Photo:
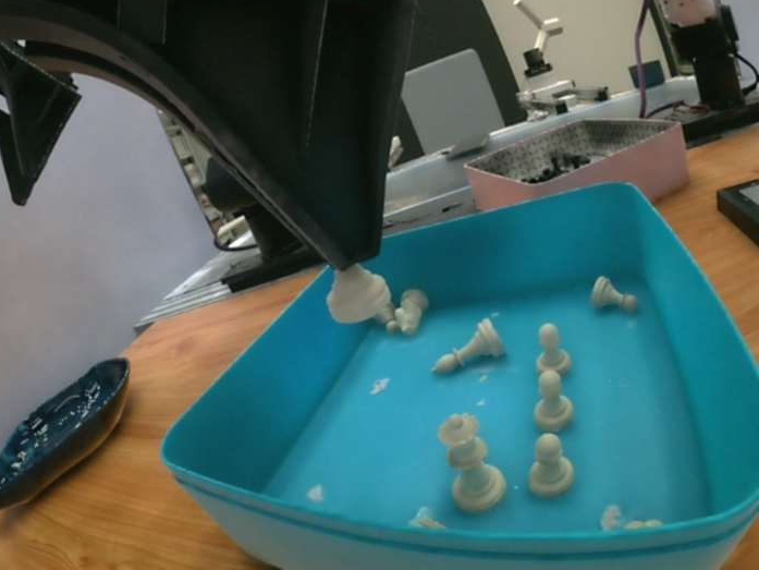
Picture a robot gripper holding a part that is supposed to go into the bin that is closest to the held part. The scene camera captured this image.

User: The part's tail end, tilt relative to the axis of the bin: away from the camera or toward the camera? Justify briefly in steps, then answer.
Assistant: If it were straight, the part would be seen about 66° from end-on
It's seen about 63° from end-on
Its tail end leans 66 - 63 = 3° toward the camera, so its bottom points away from the camera
Final answer: Toward

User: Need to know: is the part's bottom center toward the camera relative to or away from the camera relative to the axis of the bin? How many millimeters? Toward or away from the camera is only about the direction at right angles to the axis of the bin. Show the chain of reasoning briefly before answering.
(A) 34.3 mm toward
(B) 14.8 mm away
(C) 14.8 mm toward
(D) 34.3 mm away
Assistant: Bottom at (361, 305), bin at (445, 298)
Gap along the axis ≈ 17.0 mm
Pushed straight in, it lands at (380, 347)
Its miss has a component of 20.3 px toward the camera
Scale that way ≈ 1.37 px/mm
Offset = 20.3 / 1.37 = 14.8 mm
Final answer: C

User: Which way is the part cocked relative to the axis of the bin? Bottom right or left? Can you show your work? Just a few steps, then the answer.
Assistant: Bottom at (361, 305)
10 mm back along its center line: (350, 279)
If it were straight, that would be at (349, 279)
The difference has a component of 1.6 px right
At about 3.18 px/mm, that's 1.6 / 3.18 = 0.5 mm
Its tail end leans asin(0.5 / 10) = 3° that way, so its bottom points left
Final answer: Left
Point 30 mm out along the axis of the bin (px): (418, 225)
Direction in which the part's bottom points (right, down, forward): [0.35, 0.88, 0.33]
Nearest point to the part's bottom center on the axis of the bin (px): (431, 258)
